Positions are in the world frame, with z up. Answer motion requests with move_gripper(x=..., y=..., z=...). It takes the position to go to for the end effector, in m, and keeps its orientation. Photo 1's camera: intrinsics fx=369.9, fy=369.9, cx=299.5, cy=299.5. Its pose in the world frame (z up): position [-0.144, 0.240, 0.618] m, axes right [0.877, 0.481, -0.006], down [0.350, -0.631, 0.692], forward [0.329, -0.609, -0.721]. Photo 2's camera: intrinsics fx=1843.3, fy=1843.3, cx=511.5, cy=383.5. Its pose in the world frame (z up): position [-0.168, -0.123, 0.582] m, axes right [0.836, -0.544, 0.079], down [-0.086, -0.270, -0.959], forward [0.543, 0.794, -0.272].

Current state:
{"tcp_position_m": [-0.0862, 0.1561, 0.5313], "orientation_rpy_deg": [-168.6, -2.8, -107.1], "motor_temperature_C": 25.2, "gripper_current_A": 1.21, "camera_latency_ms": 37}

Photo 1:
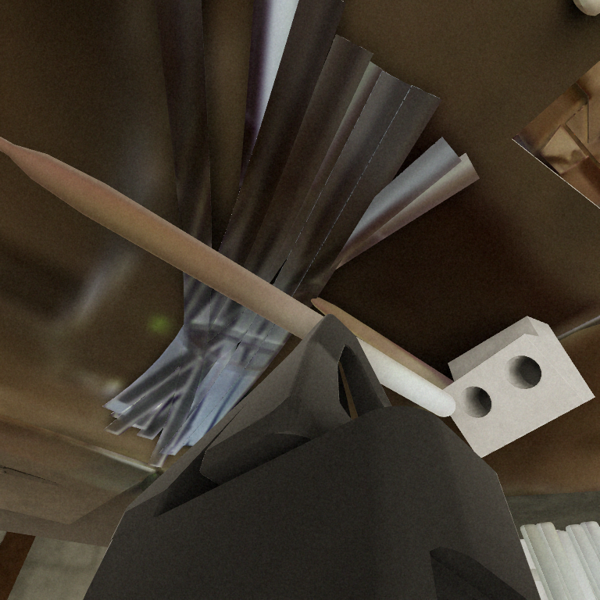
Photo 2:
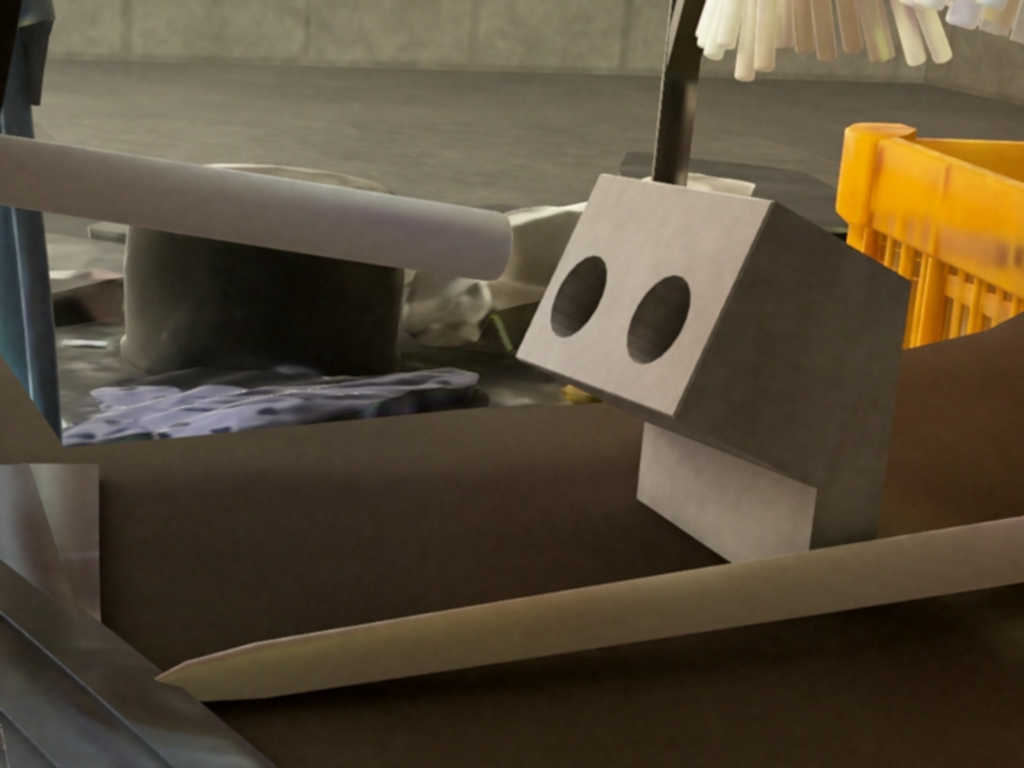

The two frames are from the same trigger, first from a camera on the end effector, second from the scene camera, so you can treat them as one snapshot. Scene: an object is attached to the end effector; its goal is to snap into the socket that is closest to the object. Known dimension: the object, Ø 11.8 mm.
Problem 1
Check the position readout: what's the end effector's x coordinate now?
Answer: -0.0862
